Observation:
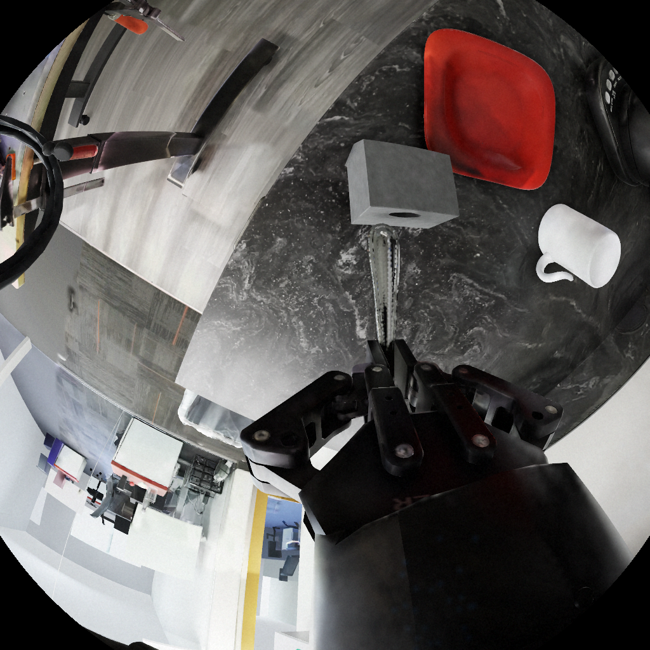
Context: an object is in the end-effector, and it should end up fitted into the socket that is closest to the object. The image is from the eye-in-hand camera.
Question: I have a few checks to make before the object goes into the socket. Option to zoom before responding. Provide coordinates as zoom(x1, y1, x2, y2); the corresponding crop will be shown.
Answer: zoom(310, 200, 460, 350)
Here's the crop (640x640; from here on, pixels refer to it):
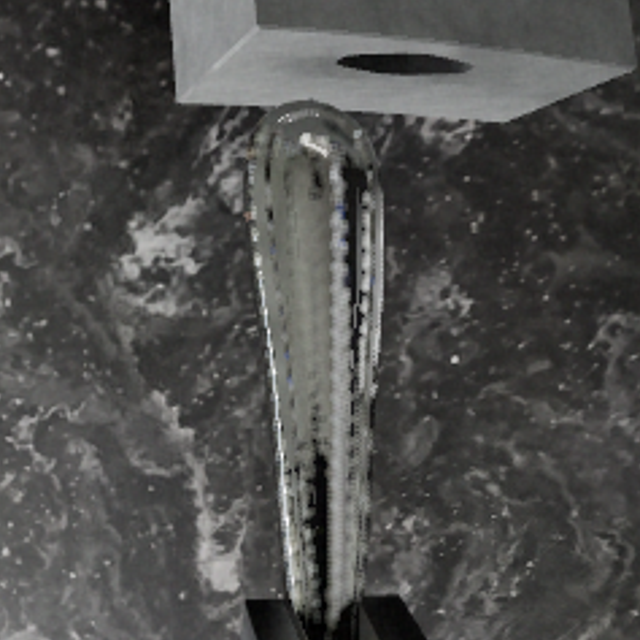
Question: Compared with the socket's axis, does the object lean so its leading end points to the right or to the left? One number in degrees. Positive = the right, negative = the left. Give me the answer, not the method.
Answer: 0
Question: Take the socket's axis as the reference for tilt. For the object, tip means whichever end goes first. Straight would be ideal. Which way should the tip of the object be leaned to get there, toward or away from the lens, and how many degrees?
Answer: Toward the lens, 7°
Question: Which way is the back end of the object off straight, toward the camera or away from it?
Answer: Toward the camera, by 7°.
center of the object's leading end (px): (308, 102)
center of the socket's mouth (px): (406, 64)
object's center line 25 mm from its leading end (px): (317, 257)
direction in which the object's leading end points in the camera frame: [-0.01, -1.00, 0.01]
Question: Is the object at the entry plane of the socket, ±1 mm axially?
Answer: no
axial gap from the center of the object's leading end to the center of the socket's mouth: 6 mm
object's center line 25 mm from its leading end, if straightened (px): (319, 260)
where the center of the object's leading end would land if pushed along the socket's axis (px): (305, 64)
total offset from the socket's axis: 16 mm
